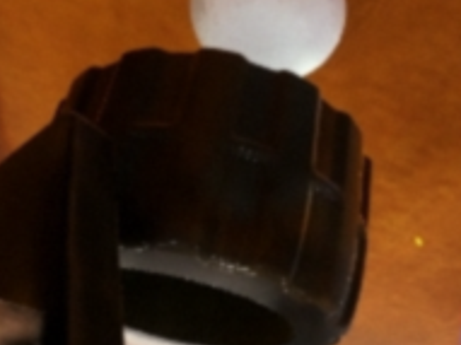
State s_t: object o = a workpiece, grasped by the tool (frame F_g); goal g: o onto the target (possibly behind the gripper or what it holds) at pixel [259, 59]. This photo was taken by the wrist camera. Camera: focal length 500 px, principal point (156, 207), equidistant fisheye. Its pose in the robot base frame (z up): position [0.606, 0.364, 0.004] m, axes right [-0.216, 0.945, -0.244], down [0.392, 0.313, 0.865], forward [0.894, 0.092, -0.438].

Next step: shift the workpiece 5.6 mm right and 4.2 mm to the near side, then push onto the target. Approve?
Yes. It's already straight, so go ahead.
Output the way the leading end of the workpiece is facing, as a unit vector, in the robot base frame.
[0.00, -0.01, -1.00]
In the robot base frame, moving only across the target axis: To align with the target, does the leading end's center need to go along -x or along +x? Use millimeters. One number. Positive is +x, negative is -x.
-5.4
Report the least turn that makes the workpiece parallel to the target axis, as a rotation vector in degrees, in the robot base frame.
[0, 0, 0]
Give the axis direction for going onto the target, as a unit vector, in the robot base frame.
[0.00, 0.00, -1.00]
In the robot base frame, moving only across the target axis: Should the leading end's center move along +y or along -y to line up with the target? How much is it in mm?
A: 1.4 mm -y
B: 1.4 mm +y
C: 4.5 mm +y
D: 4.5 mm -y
C
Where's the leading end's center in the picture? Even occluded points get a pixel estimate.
(210, 159)
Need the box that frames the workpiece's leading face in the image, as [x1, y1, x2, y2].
[58, 42, 372, 232]
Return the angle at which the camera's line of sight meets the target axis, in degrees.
45
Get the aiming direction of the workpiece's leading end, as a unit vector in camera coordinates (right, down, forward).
[0.24, -0.87, 0.44]
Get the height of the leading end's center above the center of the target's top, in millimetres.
25.4
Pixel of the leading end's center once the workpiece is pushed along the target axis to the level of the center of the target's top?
(231, 66)
